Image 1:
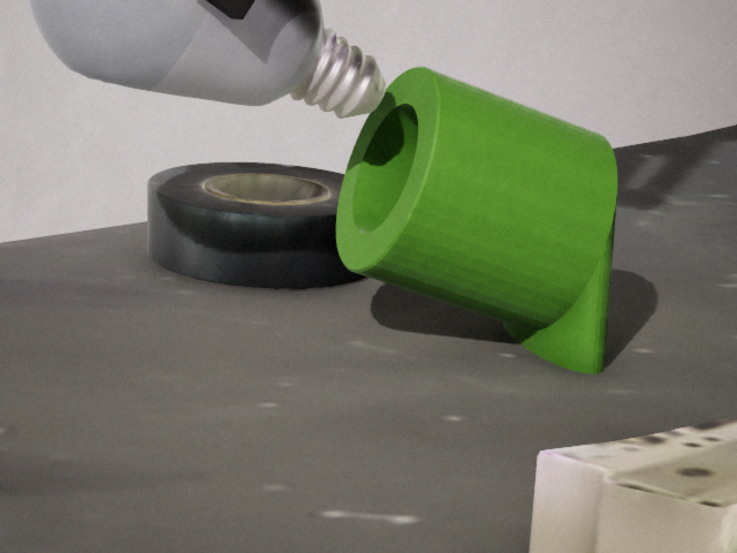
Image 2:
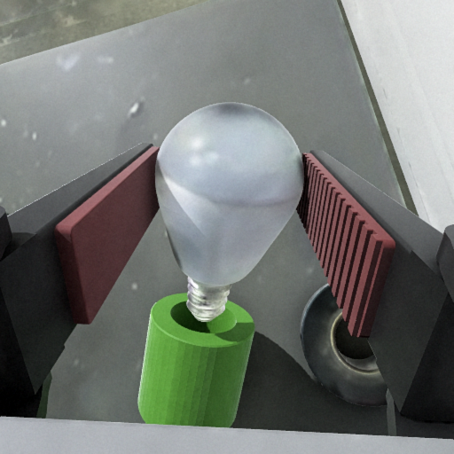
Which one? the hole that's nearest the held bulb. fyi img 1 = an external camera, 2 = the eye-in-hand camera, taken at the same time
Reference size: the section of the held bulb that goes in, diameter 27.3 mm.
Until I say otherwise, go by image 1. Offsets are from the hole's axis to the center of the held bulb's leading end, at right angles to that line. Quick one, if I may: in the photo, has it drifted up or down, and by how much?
Up, 14.4 mm
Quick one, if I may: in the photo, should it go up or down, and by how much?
Down, 14.4 mm
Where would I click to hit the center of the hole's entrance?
(384, 168)
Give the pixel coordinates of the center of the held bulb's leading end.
(380, 99)
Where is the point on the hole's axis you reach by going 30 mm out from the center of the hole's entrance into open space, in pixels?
(267, 126)
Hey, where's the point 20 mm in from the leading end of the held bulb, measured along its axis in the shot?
(307, 59)
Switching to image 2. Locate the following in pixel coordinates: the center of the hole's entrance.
(203, 315)
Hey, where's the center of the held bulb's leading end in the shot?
(203, 318)
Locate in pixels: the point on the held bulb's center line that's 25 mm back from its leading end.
(212, 266)
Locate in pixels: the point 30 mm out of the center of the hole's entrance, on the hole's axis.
(214, 256)
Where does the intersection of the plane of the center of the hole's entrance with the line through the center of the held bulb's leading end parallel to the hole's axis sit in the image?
(201, 331)
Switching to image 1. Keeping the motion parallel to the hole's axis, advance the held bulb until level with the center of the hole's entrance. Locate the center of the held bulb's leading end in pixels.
(403, 108)
